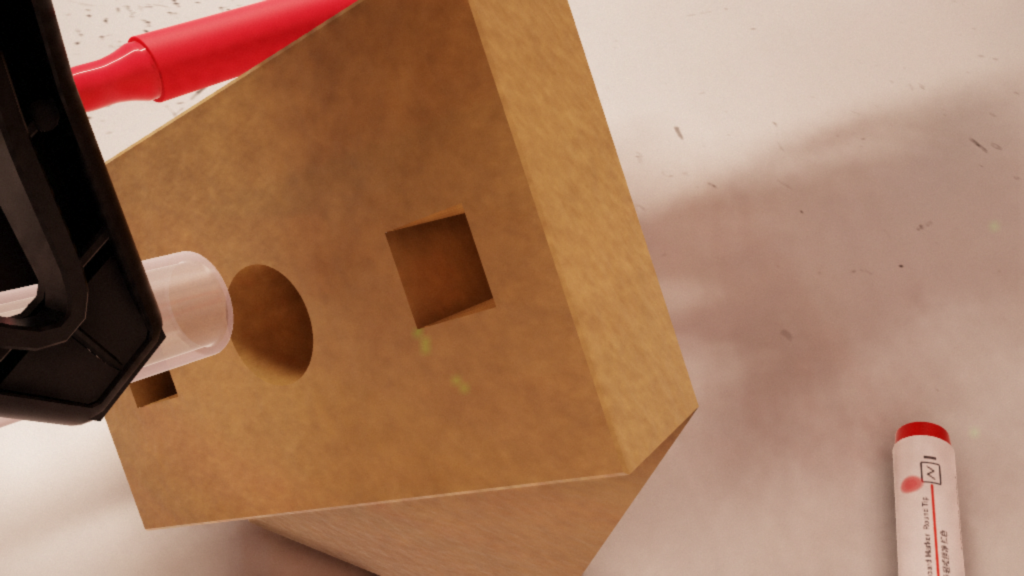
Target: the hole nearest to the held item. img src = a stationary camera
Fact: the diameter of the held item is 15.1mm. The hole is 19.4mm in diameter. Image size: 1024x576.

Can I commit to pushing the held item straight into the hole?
Not yet. Shift the held item 6.1 mm down in the image and 2.3 mm away from the camera. Then push it straight in.

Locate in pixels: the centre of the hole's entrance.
(267,325)

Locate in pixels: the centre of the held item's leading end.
(197,303)

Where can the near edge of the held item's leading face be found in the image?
(229,293)

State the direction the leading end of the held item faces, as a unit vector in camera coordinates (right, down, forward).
[0.53, -0.22, 0.82]

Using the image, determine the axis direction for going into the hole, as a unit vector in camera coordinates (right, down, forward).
[0.53, -0.22, 0.82]

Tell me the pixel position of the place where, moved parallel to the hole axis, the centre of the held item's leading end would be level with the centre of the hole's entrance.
(264,285)
